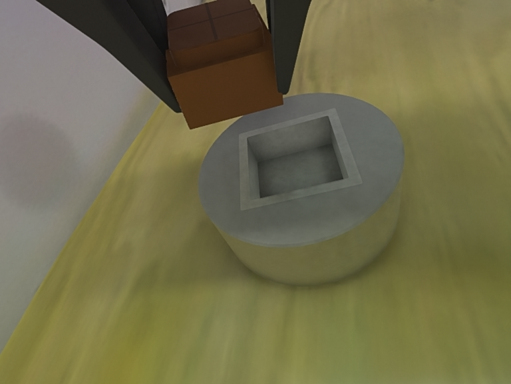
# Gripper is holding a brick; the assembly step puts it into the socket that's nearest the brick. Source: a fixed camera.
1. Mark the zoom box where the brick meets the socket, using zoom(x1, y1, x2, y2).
zoom(100, 0, 390, 290)
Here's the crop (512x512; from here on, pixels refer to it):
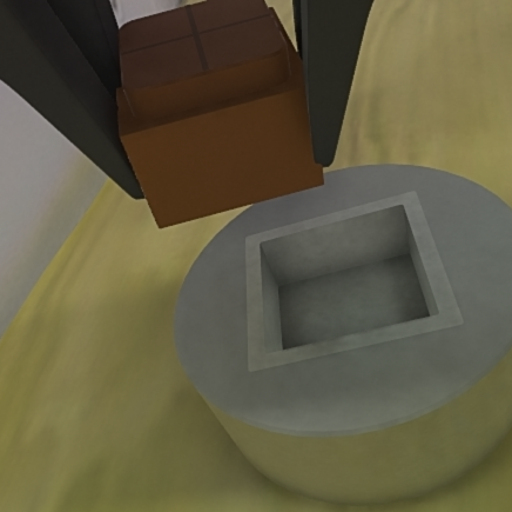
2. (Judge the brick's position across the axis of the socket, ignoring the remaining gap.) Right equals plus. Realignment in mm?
13.2 mm
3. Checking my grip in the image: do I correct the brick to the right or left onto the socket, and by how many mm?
Right, 13.2 mm
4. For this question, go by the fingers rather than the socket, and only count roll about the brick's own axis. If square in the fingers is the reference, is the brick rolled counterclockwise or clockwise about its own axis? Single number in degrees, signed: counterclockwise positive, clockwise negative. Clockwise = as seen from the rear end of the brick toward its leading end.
8.8
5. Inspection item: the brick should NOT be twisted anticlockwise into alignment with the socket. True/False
True
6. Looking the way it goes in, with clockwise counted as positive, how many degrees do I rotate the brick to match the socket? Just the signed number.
+8.7
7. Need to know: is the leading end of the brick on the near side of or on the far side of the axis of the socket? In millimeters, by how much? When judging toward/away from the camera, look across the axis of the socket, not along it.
20.5 mm to the far side
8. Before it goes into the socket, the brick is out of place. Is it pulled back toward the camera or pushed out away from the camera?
Pushed out
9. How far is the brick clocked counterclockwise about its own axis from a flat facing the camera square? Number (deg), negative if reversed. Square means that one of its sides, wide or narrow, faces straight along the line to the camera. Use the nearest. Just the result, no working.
0.7
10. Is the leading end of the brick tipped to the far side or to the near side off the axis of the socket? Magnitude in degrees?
4.0° to the far side
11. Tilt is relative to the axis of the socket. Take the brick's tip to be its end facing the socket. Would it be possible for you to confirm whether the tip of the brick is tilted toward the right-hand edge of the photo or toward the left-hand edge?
It is tilted toward the left-hand edge.
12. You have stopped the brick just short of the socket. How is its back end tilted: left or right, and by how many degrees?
Right, 7.1°
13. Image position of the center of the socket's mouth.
(338, 273)
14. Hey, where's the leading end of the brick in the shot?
(228, 158)
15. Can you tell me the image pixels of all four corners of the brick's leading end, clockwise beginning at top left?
(146, 137), (286, 99), (325, 184), (158, 229)
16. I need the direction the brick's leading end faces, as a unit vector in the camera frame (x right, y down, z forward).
[0.16, 0.60, 0.79]
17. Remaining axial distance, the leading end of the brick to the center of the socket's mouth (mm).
21.0 mm
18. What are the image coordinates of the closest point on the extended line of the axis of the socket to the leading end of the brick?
(314, 189)
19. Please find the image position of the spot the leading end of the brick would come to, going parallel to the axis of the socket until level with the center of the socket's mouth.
(260, 236)
